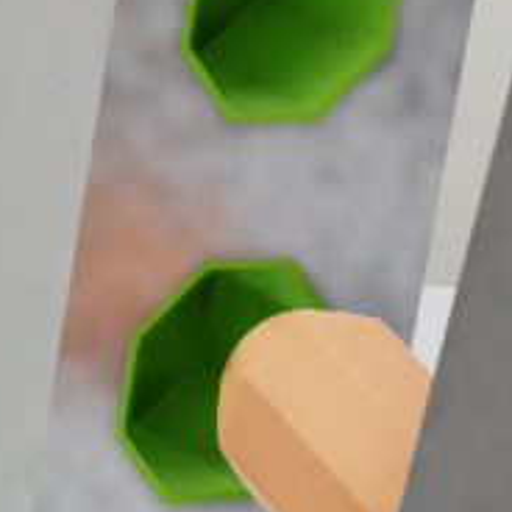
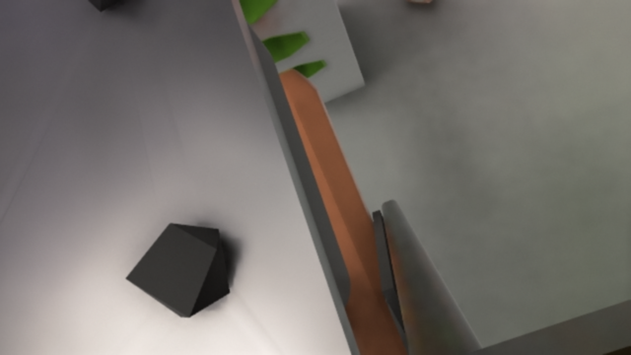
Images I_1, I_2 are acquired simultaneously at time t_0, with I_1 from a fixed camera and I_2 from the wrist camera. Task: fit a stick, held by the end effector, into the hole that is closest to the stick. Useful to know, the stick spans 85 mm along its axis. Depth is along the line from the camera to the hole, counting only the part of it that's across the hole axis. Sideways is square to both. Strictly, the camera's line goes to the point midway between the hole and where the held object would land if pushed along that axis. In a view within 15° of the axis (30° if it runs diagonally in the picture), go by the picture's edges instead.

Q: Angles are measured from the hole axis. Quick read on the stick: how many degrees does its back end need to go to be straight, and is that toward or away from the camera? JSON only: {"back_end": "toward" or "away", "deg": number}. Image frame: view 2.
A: {"back_end": "toward", "deg": 14}
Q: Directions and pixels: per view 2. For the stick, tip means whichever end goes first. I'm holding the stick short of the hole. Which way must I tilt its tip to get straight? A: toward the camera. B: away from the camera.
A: B
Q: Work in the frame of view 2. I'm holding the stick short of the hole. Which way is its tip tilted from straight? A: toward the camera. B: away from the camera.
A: A
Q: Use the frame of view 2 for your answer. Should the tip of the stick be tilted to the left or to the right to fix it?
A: The tip should be tilted to the right.
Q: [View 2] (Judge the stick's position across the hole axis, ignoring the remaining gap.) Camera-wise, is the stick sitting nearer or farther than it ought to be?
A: nearer
